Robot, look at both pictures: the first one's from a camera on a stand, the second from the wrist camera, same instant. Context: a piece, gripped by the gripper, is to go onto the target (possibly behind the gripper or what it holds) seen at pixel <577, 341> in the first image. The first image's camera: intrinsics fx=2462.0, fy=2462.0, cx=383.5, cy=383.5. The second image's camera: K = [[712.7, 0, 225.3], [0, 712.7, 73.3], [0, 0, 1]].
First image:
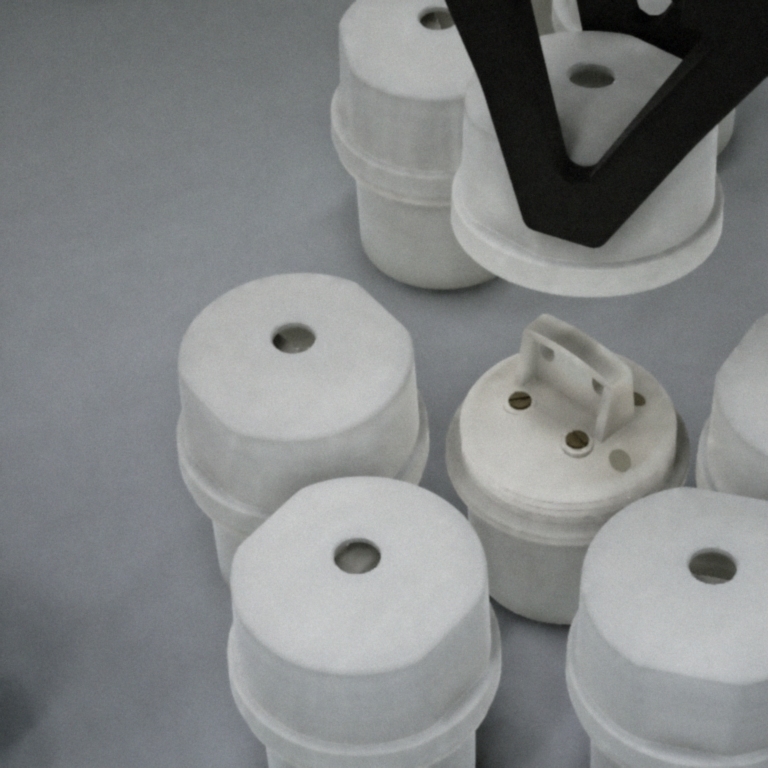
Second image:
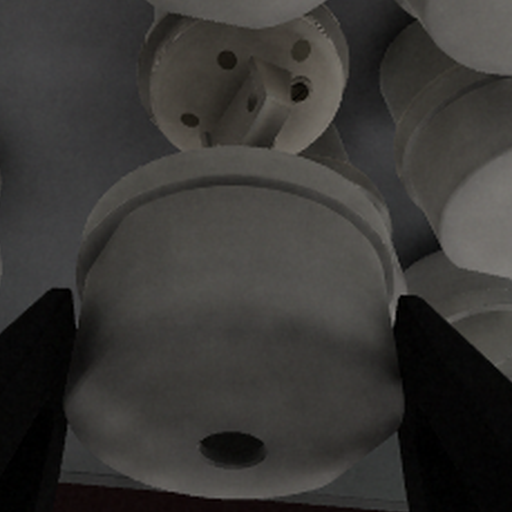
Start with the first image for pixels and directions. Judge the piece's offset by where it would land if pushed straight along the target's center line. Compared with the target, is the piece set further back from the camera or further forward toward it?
Further back

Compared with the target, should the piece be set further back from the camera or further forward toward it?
Further forward

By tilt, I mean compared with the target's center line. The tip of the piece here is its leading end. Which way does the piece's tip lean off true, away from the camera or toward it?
Toward

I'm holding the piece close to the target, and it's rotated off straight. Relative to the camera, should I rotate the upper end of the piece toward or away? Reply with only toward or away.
toward

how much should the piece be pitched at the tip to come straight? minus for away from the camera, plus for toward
-7°

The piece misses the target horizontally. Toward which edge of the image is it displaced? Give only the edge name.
right

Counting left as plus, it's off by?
-1.0 mm
